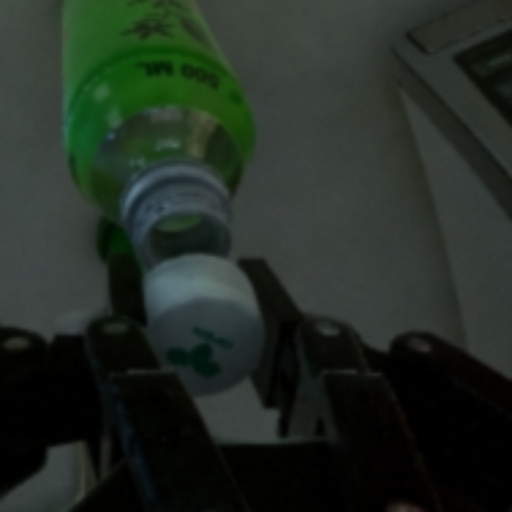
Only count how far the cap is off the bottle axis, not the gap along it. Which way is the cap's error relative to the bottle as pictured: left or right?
Left

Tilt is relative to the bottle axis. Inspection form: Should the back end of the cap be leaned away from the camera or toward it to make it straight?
The back end should be leaned 6° away from the camera.

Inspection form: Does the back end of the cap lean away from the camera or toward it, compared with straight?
The back end leans 6° toward the camera.

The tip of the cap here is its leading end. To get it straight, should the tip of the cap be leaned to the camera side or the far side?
Lean it 6° to the camera side.

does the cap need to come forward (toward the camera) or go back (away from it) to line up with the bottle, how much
back, 4 mm
